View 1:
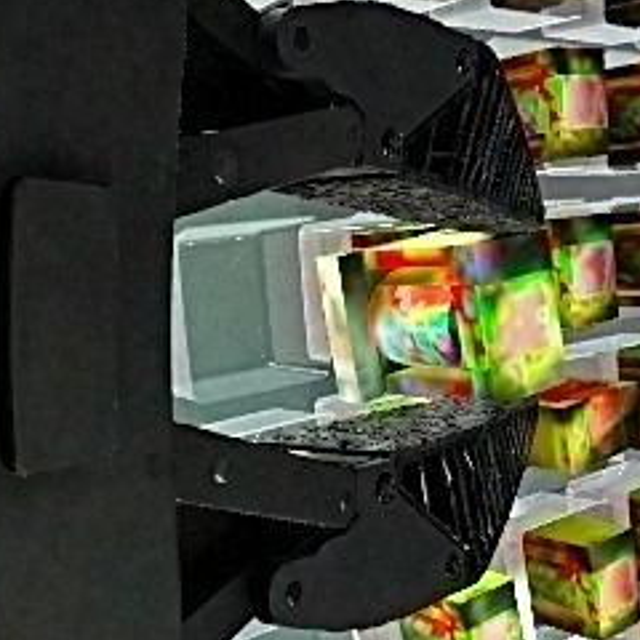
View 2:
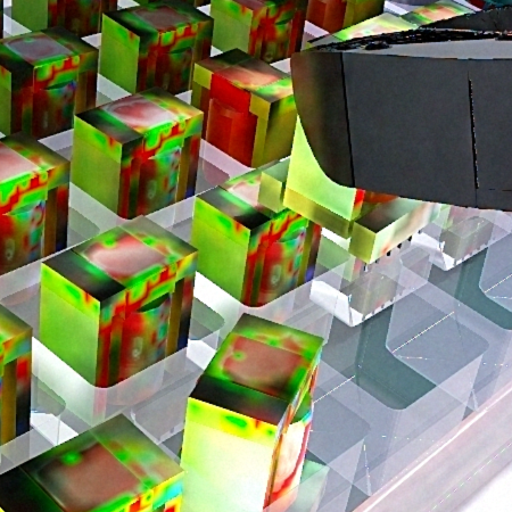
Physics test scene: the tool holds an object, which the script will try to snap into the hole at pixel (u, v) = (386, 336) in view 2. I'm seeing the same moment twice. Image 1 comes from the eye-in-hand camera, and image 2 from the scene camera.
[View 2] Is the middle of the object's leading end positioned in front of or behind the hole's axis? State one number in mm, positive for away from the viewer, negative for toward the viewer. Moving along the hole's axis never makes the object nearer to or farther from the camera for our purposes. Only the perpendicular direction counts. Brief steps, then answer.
View 2: leading end at [346, 225], hole at [386, 336]
View 1: leading end at [378, 311], hole at [258, 307]
Let g be the gap along the axis, d the offset away from view 2's camera, and s the offset to the right in view 2
s ≈ -16.2 mm
In view 2 it looks 25.2 mm out along the axis: 0.79 g + 0.61 d + 0.02 s = 25.2
In view 1 it looks 0.7 mm across the axis (down is positive): 0.76 d + 0.66 s = 0.7
Solving: g = 20.7 mm, d = 15.0 mm
Answer: 15.0
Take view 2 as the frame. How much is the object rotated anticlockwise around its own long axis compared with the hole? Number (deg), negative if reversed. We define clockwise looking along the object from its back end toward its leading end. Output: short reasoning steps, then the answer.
Across its leading end, its midline runs from [299, 200] to [395, 252]
Matched to the hole, that would run from [302, 198] to [391, 254]
So it's rolled about 5° anticlockwise
Answer: 5
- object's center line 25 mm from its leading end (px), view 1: [440, 313]
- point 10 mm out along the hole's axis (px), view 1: [277, 308]
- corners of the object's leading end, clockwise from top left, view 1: [315, 270], [422, 245], [437, 349], [334, 383]
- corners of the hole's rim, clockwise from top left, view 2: [275, 326], [376, 270], [493, 345], [397, 413]
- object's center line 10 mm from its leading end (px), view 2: [352, 193]
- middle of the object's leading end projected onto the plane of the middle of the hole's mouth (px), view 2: [333, 289]
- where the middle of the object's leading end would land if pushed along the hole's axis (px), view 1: [335, 311]
